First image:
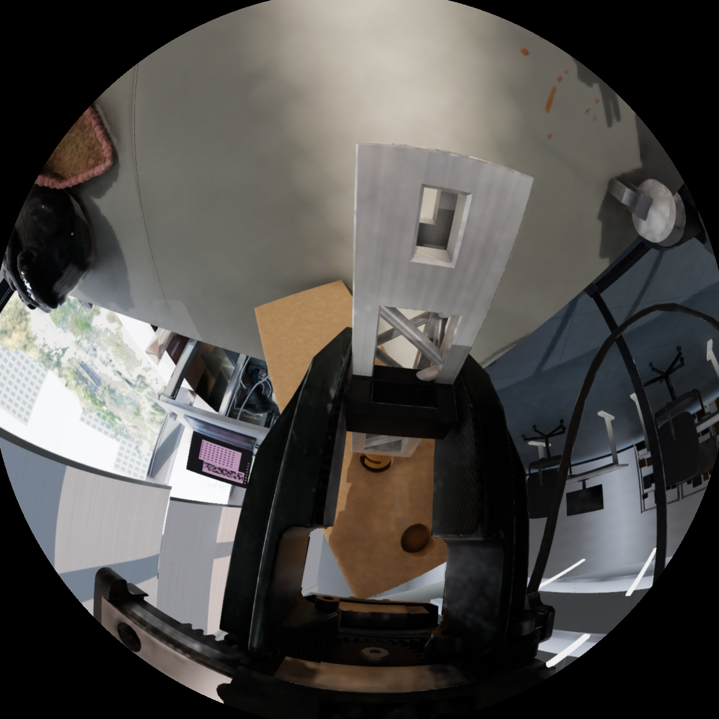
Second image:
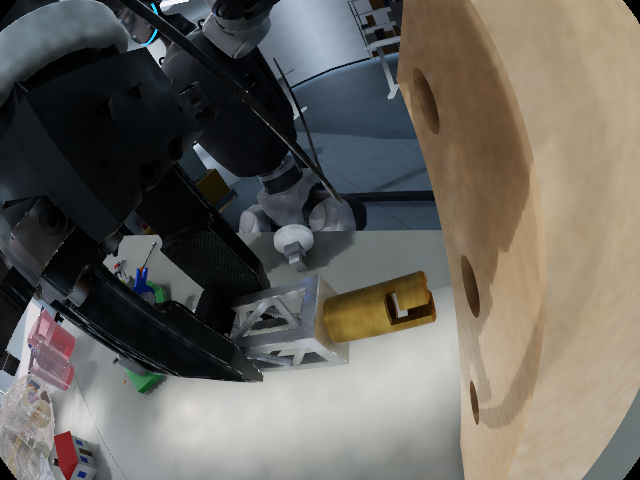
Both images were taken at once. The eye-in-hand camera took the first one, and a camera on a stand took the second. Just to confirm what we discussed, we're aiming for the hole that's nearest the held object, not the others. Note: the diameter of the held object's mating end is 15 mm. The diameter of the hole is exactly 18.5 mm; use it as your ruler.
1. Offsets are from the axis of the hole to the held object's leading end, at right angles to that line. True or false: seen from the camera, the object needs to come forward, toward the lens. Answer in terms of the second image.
False

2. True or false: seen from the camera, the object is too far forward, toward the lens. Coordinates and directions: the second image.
True

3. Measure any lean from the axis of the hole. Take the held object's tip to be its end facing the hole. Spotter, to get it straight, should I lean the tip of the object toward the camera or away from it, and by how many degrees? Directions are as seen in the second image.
Away from the camera, 7.1°

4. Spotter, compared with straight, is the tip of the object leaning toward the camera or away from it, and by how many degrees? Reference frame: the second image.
Toward the camera, 7.1°

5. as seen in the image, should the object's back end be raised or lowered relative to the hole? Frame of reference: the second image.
it should be raised.
